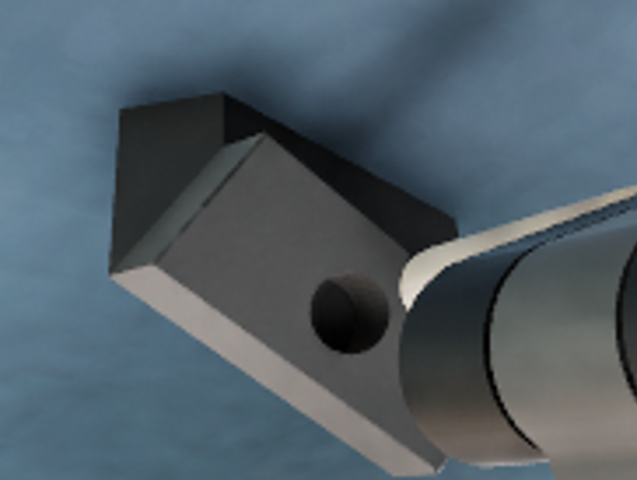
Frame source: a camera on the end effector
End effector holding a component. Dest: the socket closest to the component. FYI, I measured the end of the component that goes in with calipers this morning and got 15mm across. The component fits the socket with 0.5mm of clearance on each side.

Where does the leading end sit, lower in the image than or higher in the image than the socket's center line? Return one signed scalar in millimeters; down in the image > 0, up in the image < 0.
-1.4
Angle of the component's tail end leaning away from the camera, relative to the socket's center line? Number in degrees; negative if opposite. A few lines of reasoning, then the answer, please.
Leading end at [429, 289]
10 mm back along its center line: [462, 281]
If it were straight, that would be at [461, 283]
The difference has a component of 1.4 px away from the camera
At about 4.79 px/mm, that's 1.4 / 4.79 = 0.3 mm
Its tail end leans asin(0.3 / 10) = 2° that way, so its leading end points toward the camera
So: 2
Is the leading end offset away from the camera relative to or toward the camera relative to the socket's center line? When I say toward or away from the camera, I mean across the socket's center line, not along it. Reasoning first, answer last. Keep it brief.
Leading end at [429, 289], socket at [351, 312]
Gap along the axis ≈ 16.8 mm
Pushed straight in, it lands at [379, 299]
Its miss has a component of 30.1 px away from the camera
Scale that way ≈ 4.9 px/mm
Offset = 30.1 / 4.9 = 6.1 mm
So: Away
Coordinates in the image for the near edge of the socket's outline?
[310, 320]
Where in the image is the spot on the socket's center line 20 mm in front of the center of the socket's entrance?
[411, 300]
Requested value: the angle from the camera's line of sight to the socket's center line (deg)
31
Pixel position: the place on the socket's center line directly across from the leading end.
[401, 302]
